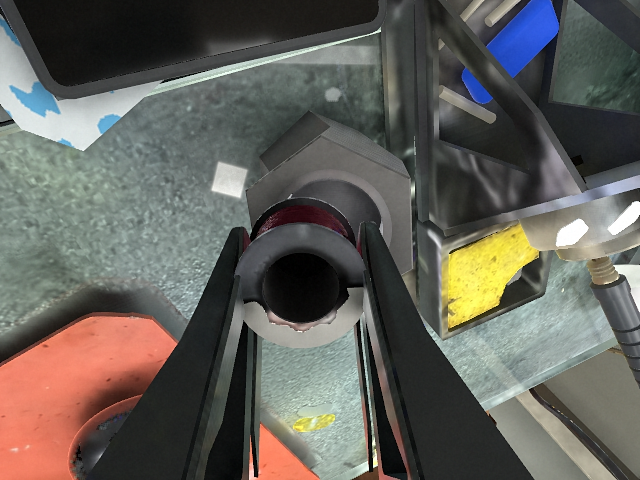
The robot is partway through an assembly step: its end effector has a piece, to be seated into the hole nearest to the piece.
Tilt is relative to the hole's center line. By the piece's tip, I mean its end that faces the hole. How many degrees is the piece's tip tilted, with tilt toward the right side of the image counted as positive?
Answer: -7.5°

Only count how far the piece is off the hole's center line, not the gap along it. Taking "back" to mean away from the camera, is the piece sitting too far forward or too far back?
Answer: too far back

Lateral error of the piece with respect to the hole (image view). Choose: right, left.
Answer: Left

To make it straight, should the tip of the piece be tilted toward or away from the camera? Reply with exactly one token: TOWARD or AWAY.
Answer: TOWARD

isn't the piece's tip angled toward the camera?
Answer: no

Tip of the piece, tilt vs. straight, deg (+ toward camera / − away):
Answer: -3.2°
